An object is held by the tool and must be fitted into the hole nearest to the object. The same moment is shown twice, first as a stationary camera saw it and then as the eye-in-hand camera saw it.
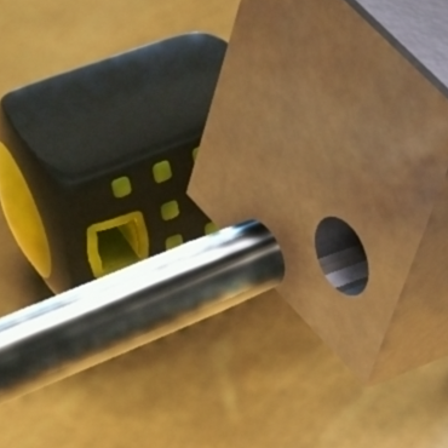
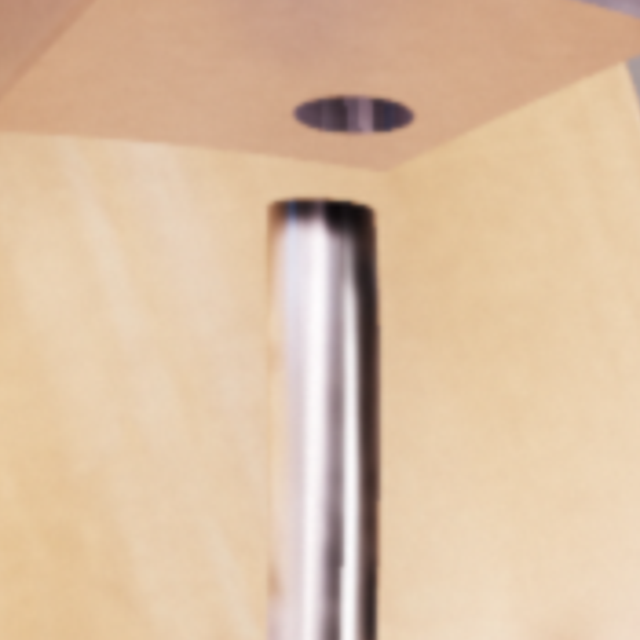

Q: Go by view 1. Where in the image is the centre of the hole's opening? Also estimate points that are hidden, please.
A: [341, 256]

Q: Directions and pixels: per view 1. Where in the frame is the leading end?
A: [262, 252]

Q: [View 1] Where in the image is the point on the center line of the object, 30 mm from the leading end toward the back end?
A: [34, 342]

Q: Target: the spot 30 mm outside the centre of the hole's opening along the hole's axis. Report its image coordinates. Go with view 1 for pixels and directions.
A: [126, 333]

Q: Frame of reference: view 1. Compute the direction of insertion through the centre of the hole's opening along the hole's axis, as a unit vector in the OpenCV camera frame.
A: [0.78, -0.29, 0.56]

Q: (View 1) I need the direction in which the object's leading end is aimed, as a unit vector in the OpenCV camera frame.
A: [0.80, -0.33, 0.50]

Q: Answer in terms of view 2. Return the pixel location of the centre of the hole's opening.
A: [354, 115]

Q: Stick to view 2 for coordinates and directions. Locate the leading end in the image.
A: [321, 209]

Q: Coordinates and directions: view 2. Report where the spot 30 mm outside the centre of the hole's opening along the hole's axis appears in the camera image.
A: [375, 478]

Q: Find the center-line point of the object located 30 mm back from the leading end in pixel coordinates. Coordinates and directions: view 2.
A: [320, 587]

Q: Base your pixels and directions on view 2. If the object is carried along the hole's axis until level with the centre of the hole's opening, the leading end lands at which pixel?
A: [313, 106]

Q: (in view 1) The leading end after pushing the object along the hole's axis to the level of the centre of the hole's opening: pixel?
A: [322, 231]

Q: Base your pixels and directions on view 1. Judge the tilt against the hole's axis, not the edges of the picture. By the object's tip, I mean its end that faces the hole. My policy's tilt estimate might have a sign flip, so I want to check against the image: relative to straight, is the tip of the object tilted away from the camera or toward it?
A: The tip is tilted toward the camera.

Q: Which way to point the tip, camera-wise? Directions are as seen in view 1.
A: Away from the camera.

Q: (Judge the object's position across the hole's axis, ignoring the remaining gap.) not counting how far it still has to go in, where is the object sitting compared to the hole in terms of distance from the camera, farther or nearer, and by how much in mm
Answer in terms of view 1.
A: farther, 1.8 mm

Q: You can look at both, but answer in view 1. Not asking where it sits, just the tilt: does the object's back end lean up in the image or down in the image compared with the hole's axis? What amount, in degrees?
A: down, 1.7°

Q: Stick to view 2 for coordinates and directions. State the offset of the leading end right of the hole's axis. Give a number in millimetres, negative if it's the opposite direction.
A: -2.9

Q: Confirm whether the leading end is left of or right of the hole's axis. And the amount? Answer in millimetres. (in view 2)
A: left, 2.9 mm
